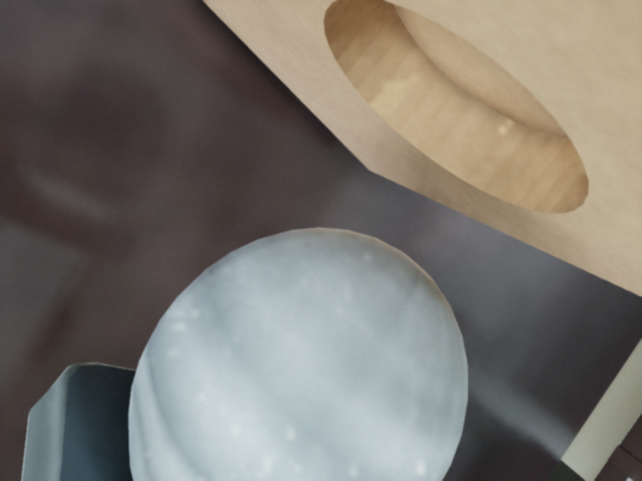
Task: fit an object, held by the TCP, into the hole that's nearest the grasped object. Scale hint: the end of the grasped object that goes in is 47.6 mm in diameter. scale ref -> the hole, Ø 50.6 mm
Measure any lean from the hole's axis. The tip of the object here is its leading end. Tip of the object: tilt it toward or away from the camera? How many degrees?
Away, 10°
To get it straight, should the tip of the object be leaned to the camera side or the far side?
Lean it 10° to the far side.
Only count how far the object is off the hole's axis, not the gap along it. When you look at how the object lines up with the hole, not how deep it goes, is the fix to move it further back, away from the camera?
No
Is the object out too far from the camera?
Yes
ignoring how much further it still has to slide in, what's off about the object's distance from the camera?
it's too far
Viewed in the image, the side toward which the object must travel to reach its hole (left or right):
Left
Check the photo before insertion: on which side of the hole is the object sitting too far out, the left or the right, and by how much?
The right, 11.9 mm
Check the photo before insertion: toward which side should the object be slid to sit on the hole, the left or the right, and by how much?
The left, 11.9 mm
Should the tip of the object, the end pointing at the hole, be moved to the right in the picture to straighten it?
No
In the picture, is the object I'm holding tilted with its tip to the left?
No
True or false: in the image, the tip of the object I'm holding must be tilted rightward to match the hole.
False
